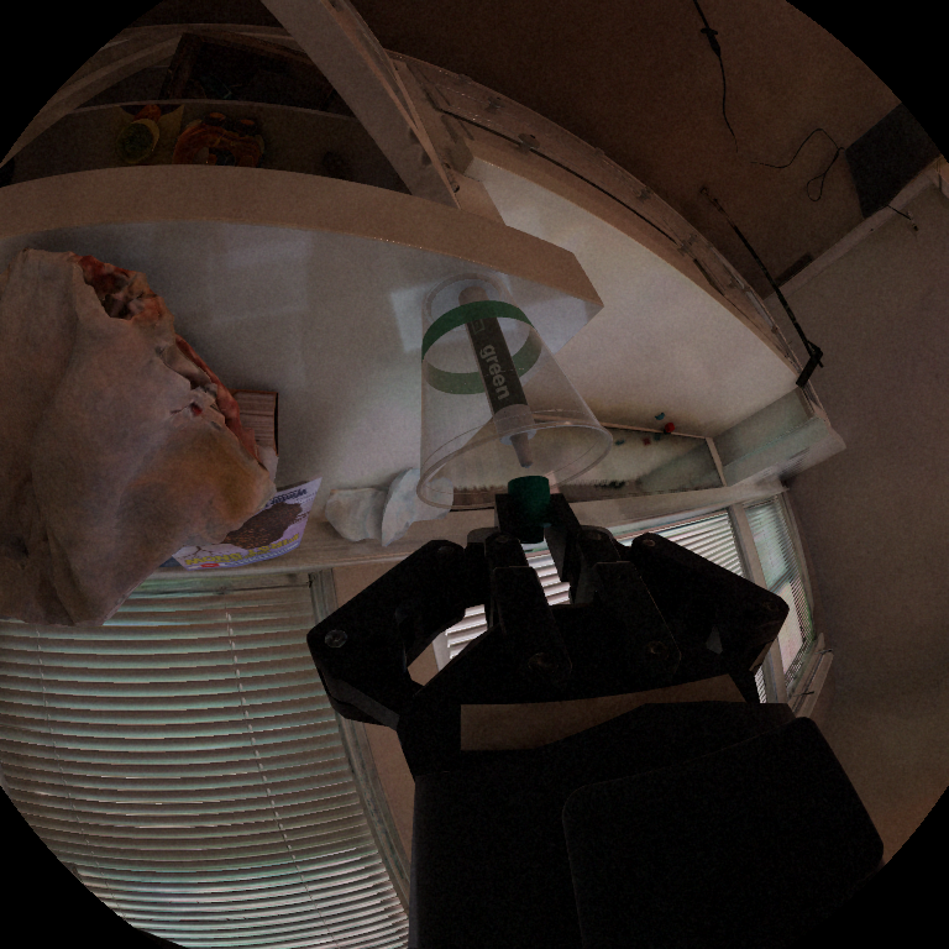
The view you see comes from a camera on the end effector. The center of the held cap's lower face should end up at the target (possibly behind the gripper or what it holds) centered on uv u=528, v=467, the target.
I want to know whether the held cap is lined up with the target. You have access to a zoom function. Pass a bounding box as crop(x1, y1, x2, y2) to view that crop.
crop(470, 440, 600, 570)
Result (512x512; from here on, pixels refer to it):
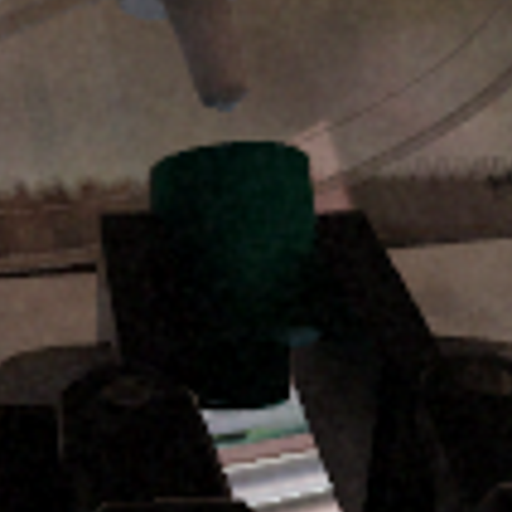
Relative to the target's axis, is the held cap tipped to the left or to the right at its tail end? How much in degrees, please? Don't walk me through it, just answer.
12° left
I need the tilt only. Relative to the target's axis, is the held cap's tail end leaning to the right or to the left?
Left
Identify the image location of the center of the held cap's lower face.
(228, 162)
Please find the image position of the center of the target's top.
(228, 107)
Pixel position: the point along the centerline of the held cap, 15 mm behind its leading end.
(235, 294)
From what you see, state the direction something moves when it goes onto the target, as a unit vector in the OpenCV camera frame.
[-0.23, -0.91, 0.34]
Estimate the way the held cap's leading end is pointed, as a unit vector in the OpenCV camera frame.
[-0.02, -0.95, 0.31]
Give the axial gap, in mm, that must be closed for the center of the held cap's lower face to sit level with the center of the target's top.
6.2 mm
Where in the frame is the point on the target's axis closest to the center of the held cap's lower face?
(244, 158)
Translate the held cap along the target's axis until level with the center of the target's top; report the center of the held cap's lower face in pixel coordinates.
(213, 111)
